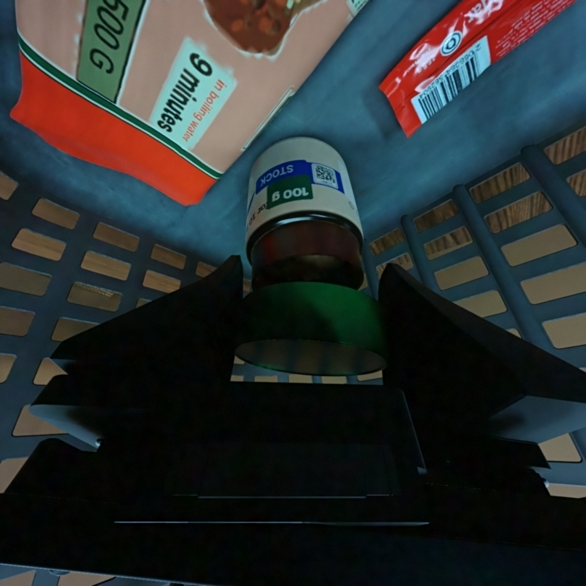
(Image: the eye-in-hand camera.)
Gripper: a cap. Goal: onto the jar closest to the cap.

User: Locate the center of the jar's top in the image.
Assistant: (307, 286)
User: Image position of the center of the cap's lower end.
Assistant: (311, 317)
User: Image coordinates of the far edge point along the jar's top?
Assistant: (309, 308)
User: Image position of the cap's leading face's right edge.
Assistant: (384, 320)
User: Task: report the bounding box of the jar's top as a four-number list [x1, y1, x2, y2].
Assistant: [251, 252, 364, 308]
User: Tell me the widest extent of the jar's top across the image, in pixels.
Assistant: 113
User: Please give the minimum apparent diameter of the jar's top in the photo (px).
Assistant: 55
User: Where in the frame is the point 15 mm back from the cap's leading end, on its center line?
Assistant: (309, 349)
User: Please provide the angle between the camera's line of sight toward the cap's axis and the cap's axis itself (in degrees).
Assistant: 68
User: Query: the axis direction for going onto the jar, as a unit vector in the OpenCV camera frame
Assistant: [-0.05, -0.89, 0.46]
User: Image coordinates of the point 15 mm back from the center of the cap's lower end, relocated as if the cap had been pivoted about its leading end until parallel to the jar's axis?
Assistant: (314, 349)
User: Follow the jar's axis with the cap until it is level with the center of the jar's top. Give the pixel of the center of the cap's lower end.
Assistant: (307, 278)
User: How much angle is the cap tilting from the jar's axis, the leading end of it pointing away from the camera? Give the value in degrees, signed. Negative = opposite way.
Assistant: 1
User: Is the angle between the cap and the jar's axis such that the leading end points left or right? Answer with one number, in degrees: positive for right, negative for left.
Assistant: 8
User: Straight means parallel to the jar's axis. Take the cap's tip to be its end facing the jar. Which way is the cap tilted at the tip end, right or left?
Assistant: Right
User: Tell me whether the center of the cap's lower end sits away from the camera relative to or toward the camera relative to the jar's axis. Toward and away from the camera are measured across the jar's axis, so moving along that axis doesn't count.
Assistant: toward
